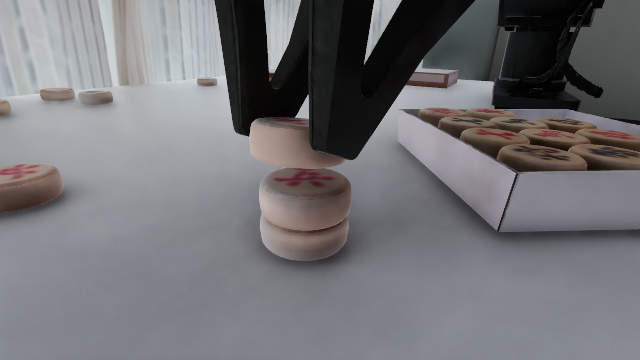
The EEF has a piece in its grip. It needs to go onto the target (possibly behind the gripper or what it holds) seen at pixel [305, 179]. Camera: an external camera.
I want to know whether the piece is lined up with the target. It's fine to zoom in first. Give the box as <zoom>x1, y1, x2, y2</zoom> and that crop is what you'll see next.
<zoom>170, 80, 360, 270</zoom>
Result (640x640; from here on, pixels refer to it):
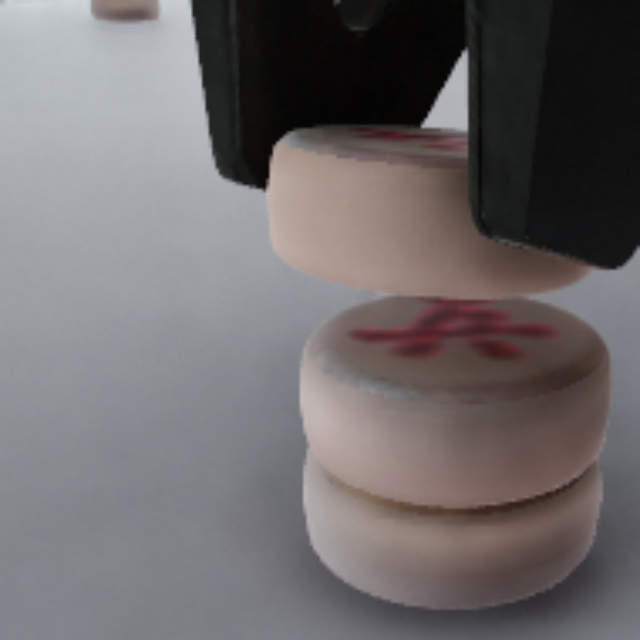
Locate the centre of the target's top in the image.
(457, 334)
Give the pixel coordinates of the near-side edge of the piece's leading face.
(433, 303)
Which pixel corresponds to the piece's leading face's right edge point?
(593, 275)
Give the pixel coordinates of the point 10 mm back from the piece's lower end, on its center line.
(442, 141)
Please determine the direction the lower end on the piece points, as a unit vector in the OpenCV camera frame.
[-0.08, 0.96, 0.26]
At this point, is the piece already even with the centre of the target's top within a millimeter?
no
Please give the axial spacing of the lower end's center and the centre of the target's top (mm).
6.7 mm
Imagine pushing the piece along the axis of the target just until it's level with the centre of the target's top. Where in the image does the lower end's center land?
(434, 341)
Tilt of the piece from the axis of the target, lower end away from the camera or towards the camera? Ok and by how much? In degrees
towards, 7°
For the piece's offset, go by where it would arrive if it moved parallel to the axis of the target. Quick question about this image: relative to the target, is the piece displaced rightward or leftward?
It's displaced leftward.
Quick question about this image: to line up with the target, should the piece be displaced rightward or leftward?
It should be displaced rightward.
